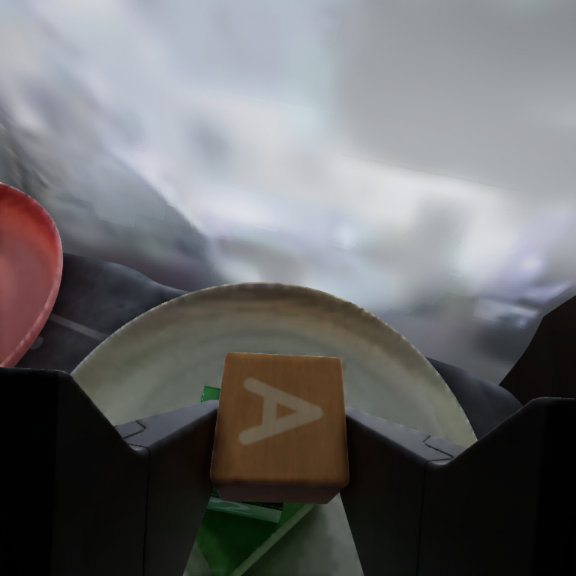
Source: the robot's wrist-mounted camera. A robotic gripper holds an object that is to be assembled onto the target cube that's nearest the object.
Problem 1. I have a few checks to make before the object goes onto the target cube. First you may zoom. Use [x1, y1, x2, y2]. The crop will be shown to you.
[120, 240, 440, 560]
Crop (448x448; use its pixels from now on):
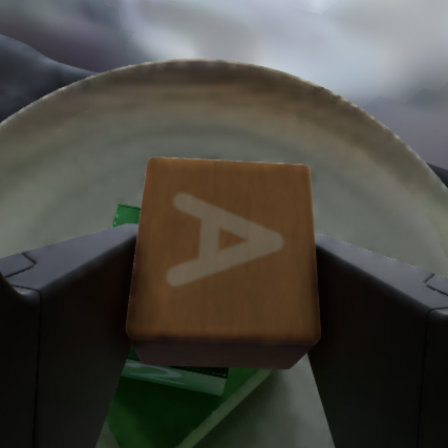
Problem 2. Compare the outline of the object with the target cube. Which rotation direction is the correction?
Clockwise
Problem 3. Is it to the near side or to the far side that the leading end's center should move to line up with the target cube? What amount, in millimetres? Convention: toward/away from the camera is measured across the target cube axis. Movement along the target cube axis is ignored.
Far side, 2 mm
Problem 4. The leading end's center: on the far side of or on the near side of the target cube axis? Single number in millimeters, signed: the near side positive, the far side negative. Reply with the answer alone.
2
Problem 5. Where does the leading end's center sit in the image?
(219, 287)
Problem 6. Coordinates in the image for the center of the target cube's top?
(168, 283)
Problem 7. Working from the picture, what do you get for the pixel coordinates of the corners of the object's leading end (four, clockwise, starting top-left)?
(155, 215), (287, 221), (293, 371), (138, 365)
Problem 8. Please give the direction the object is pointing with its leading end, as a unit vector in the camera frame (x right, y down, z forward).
[-0.07, 0.59, 0.81]
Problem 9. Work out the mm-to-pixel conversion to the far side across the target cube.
4.9
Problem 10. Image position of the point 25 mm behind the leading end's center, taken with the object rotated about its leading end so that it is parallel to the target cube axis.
(225, 244)
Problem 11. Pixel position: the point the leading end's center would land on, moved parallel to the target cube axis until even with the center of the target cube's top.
(218, 294)
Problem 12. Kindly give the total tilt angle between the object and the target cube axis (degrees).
1°
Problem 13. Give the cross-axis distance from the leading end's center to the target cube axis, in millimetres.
11 mm
